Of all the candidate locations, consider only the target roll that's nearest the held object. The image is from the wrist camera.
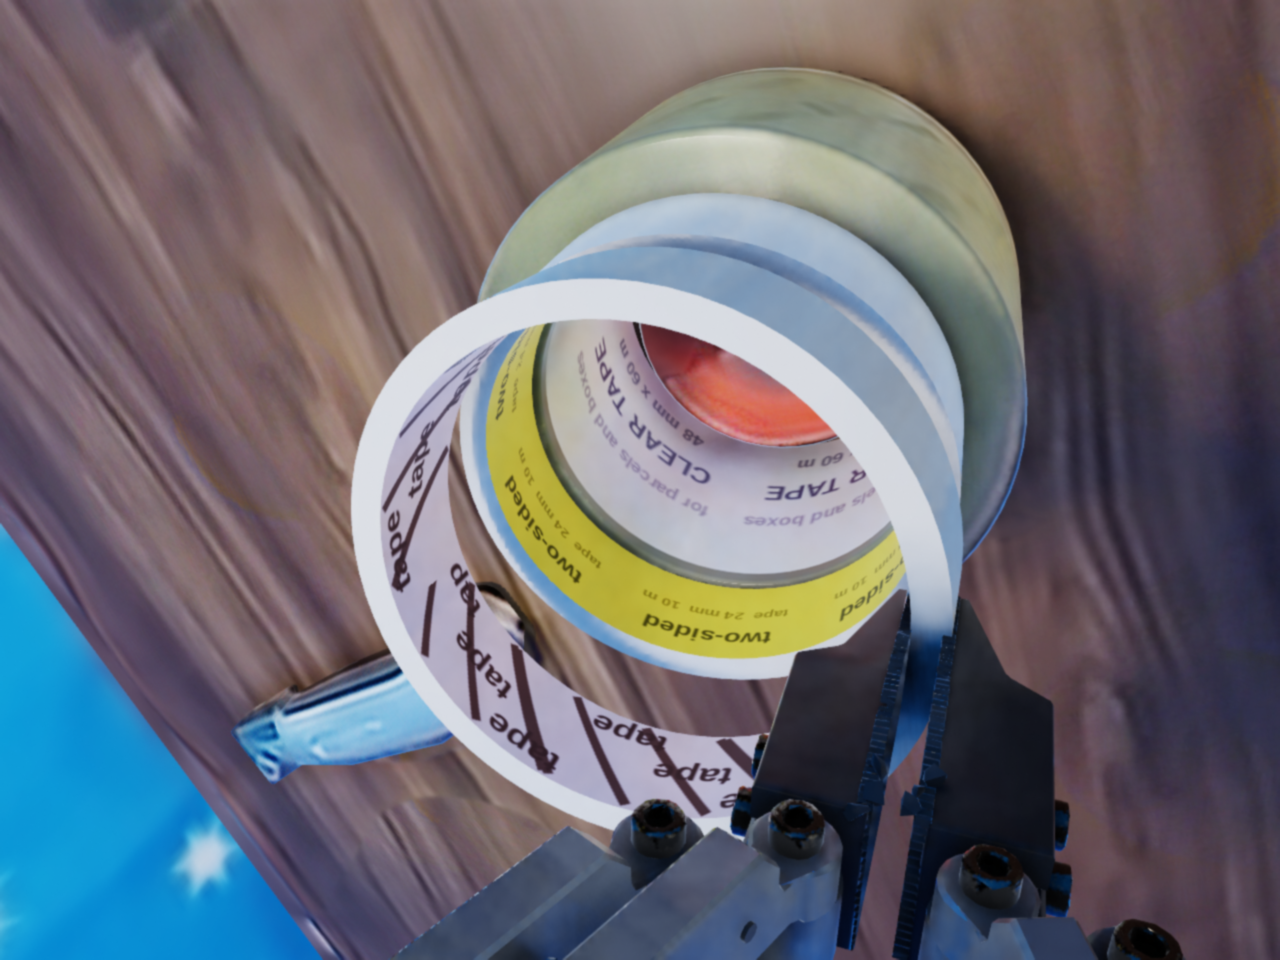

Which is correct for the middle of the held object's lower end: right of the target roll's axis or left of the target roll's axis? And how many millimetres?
Left, 0.5 mm
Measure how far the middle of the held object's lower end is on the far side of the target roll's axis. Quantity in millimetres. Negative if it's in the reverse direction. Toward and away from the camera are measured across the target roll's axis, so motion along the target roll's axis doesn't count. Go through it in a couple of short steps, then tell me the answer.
Leading end at [668, 530], target roll at [693, 483]
Gap along the axis ≈ 17.5 mm
Pushed straight on, it lands at [693, 478]
Its miss has a component of 4.6 px towards the camera
Scale that way ≈ 4.46 px/mm
Offset = 4.6 / 4.46 = 1.0 mm
So: -1.0
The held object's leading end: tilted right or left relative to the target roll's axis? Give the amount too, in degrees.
Right, 6°
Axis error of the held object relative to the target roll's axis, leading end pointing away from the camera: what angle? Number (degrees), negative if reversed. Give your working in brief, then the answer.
If it were straight, the held object would be seen about 37° from end-on
It's seen about 32° from end-on
Its tail end leans 37 - 32 = 5° towards the camera, so its leading end points away from the camera
So: 5
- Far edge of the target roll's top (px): [614, 650]
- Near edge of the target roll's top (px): [800, 259]
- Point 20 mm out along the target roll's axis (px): [665, 543]
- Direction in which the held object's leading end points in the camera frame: [0.34, -0.39, 0.86]
